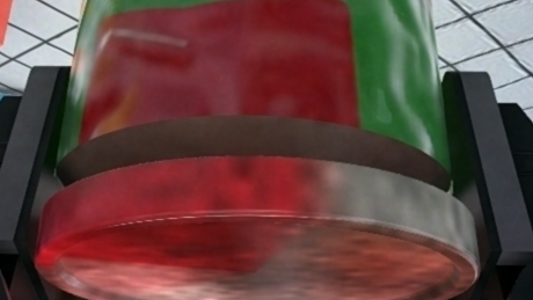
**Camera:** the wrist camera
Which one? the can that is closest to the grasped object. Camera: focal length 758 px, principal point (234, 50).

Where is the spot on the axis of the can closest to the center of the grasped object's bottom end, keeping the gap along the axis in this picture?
(250, 240)

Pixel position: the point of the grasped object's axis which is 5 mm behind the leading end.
(255, 265)

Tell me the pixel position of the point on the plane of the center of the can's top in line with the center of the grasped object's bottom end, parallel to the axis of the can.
(256, 182)

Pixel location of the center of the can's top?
(251, 189)

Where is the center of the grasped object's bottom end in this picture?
(255, 234)

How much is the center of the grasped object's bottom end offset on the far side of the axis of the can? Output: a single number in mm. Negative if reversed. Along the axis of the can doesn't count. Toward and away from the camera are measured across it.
-3.5

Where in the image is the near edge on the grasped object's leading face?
(257, 155)

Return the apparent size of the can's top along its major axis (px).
394 px

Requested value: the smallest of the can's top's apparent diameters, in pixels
136 px

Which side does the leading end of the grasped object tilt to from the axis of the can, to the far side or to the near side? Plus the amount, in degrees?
0°

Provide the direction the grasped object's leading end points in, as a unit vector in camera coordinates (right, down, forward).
[0.03, -0.87, 0.50]

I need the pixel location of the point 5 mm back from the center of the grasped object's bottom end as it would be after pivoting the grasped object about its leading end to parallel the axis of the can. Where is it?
(254, 265)
